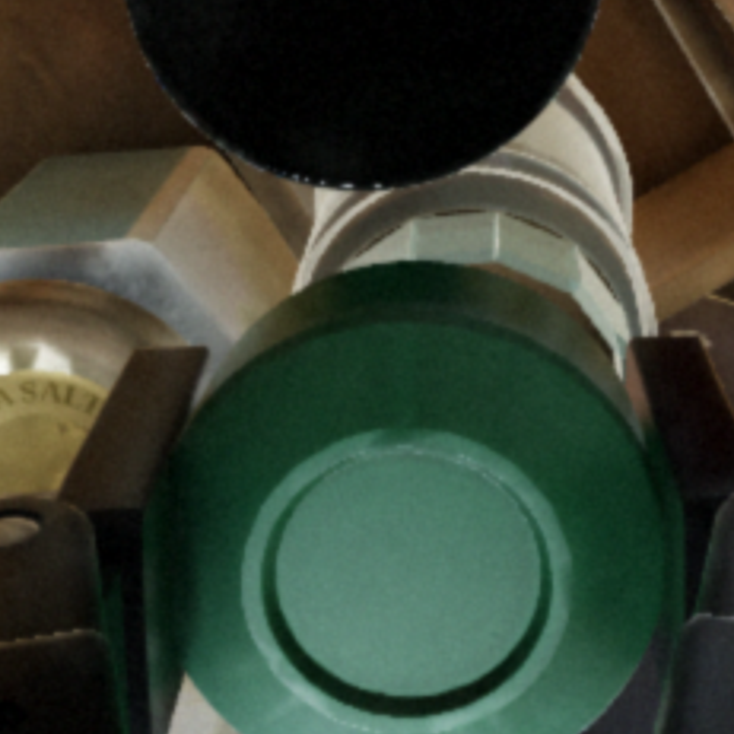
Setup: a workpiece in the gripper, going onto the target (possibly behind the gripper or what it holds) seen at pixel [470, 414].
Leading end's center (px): (417, 478)
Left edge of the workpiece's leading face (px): (187, 474)
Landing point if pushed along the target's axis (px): (422, 387)
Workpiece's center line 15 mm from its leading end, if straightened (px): (412, 560)

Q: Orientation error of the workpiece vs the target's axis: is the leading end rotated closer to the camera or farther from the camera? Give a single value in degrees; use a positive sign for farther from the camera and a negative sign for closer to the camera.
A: -0.3

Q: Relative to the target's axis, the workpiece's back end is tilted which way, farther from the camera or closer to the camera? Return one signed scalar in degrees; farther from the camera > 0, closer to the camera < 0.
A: +0.3

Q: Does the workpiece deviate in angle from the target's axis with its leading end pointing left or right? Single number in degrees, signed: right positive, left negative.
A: +1.0

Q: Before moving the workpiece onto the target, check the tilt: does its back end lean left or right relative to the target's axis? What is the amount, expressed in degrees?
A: Left, 1.0°

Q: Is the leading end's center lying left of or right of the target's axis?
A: Left

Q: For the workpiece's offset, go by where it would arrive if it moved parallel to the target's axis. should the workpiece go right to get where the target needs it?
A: yes

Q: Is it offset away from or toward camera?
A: Toward
